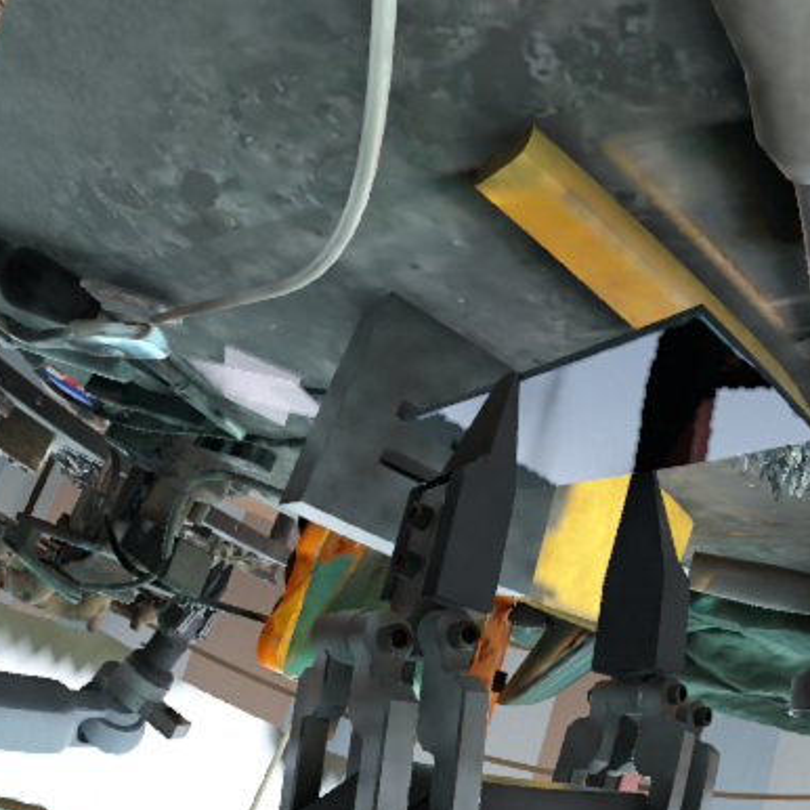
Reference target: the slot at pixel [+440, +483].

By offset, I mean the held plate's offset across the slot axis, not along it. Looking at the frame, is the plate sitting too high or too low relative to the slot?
Too high

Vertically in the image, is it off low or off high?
High

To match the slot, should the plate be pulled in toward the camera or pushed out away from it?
Pushed out

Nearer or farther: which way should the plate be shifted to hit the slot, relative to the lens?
Farther
